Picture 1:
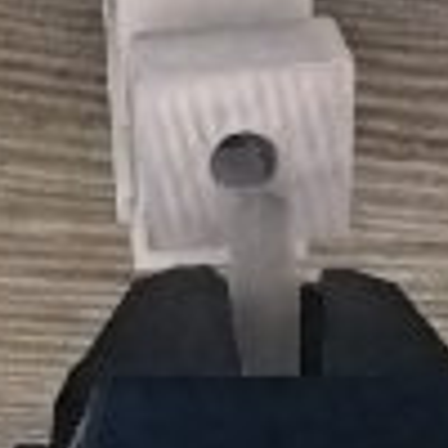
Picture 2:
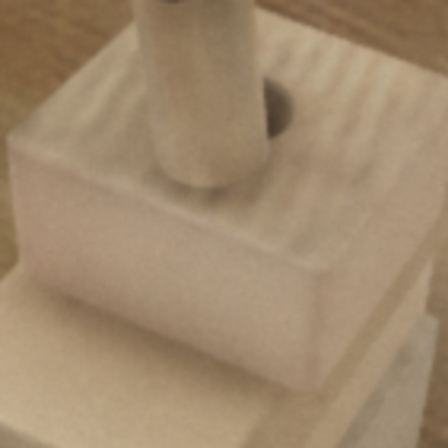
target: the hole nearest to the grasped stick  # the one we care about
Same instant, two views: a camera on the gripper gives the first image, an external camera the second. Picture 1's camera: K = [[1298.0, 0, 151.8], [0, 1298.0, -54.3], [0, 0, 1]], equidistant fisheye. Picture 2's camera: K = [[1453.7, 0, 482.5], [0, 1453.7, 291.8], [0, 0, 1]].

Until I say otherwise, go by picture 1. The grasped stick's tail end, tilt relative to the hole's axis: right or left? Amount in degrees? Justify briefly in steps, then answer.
Leading end at (261, 216)
30 mm back along its center line: (265, 347)
If it were straight, that would be at (295, 344)
The difference has a component of 29.9 px left
At about 8.06 px/mm, that's 29.9 / 8.06 = 3.7 mm
Its tail end leans asin(3.7 / 30) = 7° that way, so its leading end points right
=> 7 deg left
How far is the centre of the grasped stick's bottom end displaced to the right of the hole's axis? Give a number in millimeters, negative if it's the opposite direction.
0.5
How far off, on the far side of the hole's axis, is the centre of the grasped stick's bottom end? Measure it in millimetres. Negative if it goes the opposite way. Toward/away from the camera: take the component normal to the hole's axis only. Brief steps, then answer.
Picture 1: leading end at (261, 216), hole at (244, 163)
Picture 2: leading end at (213, 155), hole at (239, 104)
Let g be the gap along the axis, d the offset away from picture 1's camera, and s the offset to the right in picture 1
s ≈ 0.5 mm
In picture 1 it looks 8.1 mm out along the axis: 0.52 g + 0.86 d = 8.1
In picture 2 it looks -4.4 mm out along the axis: 0.78 g - 0.6 d - 0.17 s = -4.4
Solving: g = 1.2 mm, d = 8.7 mm
=> 8.7
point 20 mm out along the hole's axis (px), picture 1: (264, 241)
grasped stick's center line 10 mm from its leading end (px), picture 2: (200, 55)
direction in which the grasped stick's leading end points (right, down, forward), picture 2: [-0.02, 0.73, 0.68]
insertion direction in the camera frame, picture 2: [-0.14, 0.70, 0.70]
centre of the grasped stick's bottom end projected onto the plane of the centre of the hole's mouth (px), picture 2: (213, 166)
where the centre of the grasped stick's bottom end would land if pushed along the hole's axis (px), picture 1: (260, 212)
